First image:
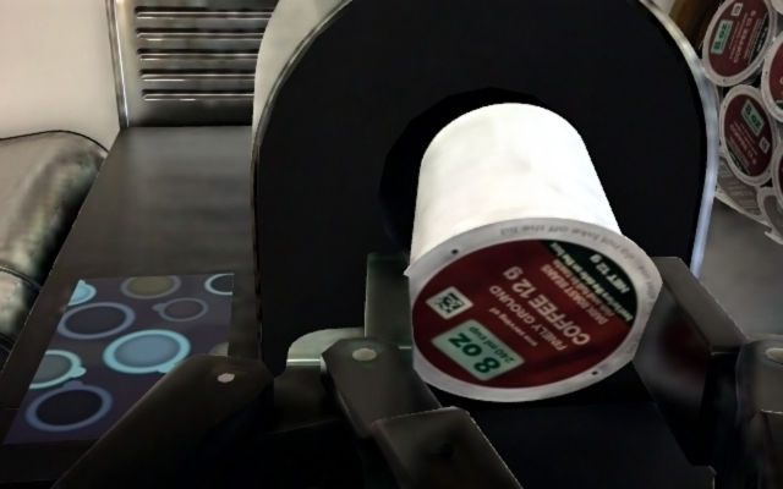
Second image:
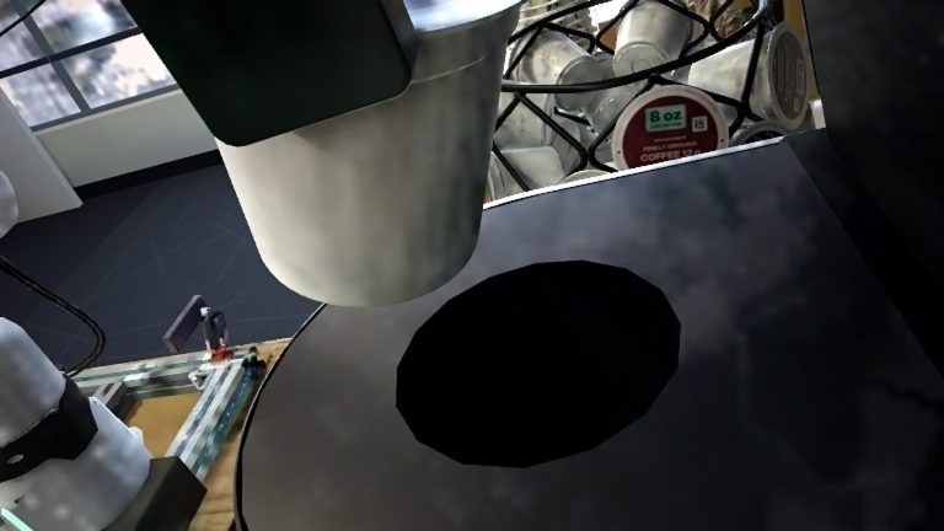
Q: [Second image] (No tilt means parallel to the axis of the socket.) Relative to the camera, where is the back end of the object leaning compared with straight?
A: Toward the camera
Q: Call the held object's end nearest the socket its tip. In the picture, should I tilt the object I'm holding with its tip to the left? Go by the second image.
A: No
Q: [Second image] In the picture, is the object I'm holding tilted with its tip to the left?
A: Yes
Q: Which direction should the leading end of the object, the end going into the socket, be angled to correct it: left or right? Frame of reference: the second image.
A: right
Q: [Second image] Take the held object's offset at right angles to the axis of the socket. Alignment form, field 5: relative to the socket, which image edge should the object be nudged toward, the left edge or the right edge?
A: Right edge
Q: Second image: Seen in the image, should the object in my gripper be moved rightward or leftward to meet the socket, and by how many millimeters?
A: Rightward, 19.5 mm
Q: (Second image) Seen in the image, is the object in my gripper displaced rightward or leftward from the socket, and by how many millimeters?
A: Leftward, 19.5 mm
